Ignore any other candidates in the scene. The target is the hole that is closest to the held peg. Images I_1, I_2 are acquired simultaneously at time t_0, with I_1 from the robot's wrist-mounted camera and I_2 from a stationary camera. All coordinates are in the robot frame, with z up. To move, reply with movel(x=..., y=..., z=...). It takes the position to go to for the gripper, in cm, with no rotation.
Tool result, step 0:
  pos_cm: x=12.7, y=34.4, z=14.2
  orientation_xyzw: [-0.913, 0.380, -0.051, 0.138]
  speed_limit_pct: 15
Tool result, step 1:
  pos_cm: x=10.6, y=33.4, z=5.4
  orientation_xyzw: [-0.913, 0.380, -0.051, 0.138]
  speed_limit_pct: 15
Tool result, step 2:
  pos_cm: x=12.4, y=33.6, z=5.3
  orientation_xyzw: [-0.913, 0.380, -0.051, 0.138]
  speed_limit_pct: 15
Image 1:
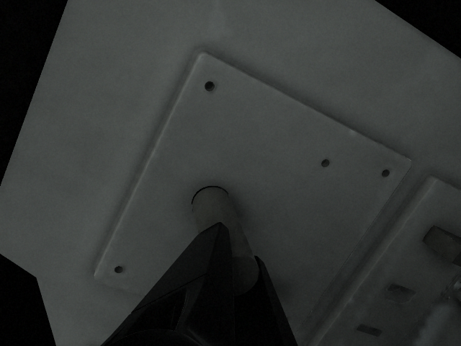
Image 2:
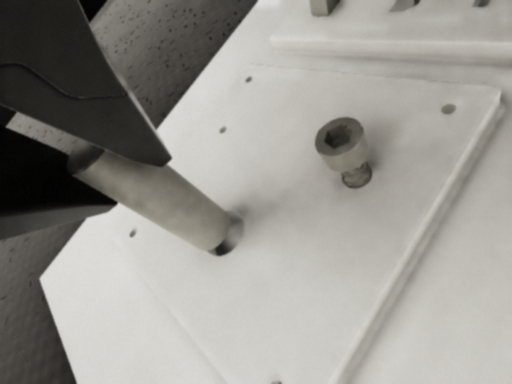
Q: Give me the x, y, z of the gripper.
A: x=12.4, y=33.6, z=5.3
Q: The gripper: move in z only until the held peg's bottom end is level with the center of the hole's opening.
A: movel(x=12.4, y=33.6, z=4.9)
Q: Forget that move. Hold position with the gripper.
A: movel(x=12.4, y=33.6, z=5.3)
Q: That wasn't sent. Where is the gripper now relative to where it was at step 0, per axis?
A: x=-0.3, y=-0.8, z=-8.9
